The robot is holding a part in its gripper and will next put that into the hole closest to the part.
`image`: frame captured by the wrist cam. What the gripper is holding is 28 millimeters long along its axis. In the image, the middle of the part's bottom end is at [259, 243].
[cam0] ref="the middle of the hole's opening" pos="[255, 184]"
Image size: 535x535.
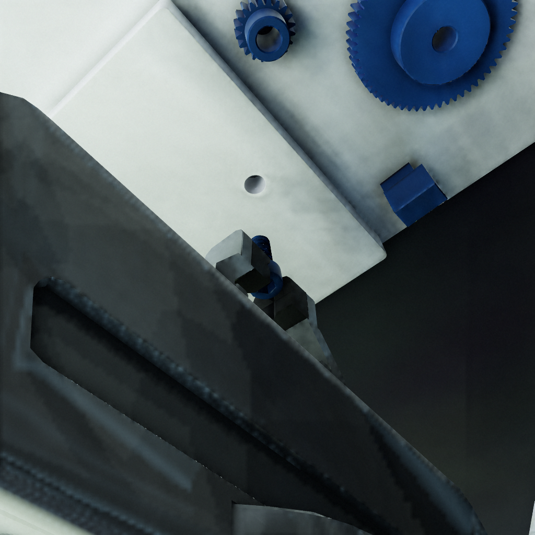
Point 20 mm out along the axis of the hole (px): [259, 210]
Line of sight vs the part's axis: 32°
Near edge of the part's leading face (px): [257, 234]

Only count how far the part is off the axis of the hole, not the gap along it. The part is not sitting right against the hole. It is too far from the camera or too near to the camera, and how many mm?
Too far from the camera, by 8.3 mm.

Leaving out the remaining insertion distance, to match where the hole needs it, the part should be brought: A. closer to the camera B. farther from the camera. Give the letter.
A
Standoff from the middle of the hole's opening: 30.0 mm

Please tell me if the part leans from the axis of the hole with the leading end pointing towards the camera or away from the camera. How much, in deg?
5° away
